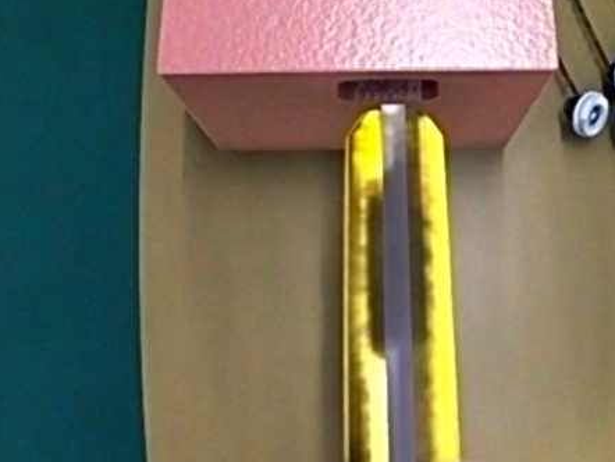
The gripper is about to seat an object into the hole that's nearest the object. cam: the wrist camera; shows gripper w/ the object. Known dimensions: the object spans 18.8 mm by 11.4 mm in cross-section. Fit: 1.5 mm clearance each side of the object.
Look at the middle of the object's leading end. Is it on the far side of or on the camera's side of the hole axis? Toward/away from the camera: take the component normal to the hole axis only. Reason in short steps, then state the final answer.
Leading end at (393, 120), hole at (388, 90)
Gap along the axis ≈ 8.0 mm
Pushed straight in, it lands at (393, 82)
Its miss has a component of 7.8 px towards the camera
Scale that way ≈ 1.54 px/mm
Offset = 7.8 / 1.54 = 5.1 mm
Answer: camera's side

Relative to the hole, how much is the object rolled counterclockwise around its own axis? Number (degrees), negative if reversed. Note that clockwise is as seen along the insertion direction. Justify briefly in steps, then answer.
Across its leading end, its midline runs from (359, 121) to (428, 119)
Matched to the hole, that would run from (359, 120) to (428, 120)
So it's rolled about 2° counterclockwise
Answer: +2

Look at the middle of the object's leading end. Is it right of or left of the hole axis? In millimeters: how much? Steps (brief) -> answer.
Leading end at (393, 120), hole at (388, 90)
Gap along the axis ≈ 8.0 mm
Pushed straight in, it lands at (393, 82)
Its miss has a component of 4.8 px right
Scale that way ≈ 4.87 px/mm
Offset = 4.8 / 4.87 = 1.0 mm
Answer: right, 1.0 mm

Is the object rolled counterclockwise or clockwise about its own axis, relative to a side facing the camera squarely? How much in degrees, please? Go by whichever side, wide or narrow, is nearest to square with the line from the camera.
counterclockwise, 1°

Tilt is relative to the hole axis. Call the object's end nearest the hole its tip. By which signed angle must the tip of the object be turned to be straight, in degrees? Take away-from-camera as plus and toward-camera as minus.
-15°
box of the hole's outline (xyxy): [335, 79, 441, 100]
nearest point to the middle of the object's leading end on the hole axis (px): (389, 127)
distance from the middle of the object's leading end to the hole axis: 5.1 mm
